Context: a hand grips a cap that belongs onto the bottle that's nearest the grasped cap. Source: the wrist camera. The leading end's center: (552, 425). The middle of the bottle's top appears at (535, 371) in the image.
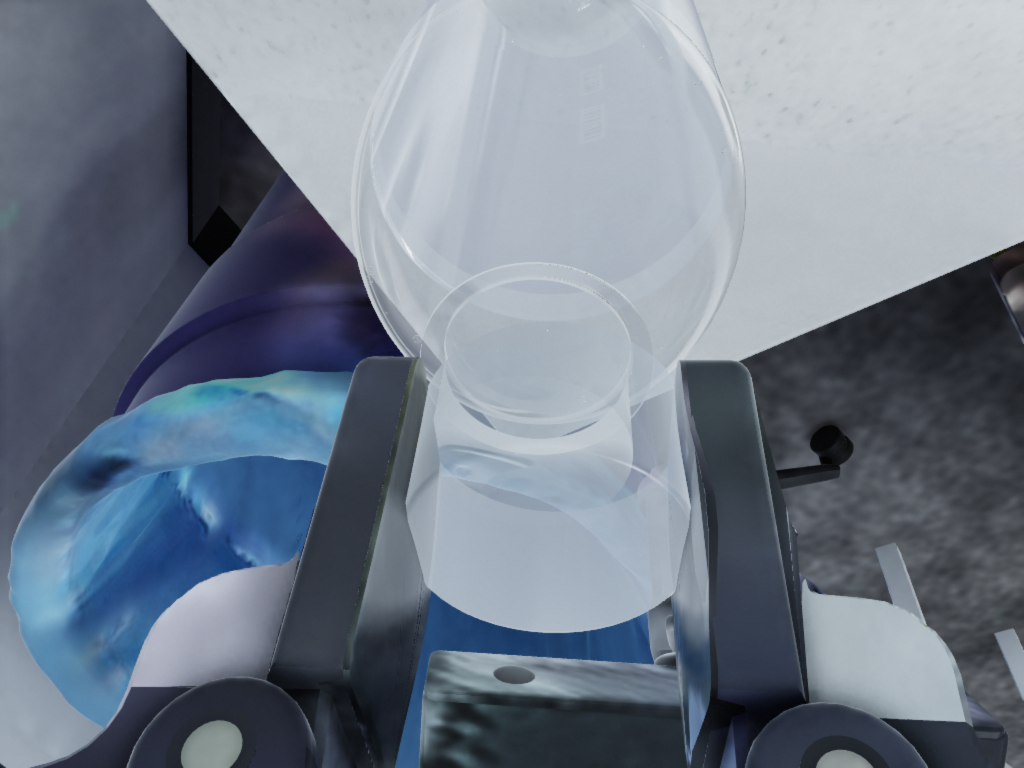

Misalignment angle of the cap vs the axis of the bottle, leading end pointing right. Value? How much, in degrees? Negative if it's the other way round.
-0.1

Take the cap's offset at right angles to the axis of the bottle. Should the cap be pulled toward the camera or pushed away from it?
pushed

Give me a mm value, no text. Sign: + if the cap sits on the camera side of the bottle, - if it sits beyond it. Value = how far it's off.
10

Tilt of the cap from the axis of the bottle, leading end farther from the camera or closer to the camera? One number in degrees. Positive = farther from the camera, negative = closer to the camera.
-2.9

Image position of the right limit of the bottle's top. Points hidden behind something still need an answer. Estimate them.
(654, 377)

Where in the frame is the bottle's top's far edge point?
(531, 457)

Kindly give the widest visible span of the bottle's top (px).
234

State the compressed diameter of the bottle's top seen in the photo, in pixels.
186

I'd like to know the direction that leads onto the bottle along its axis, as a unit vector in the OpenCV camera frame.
[0.06, -0.62, 0.78]

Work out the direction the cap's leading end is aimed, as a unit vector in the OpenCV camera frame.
[0.06, -0.66, 0.75]

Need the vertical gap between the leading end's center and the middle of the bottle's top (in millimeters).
23

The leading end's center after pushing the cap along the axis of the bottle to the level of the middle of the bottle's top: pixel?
(557, 310)

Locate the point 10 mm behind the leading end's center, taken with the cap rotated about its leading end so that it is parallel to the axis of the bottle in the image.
(550, 488)
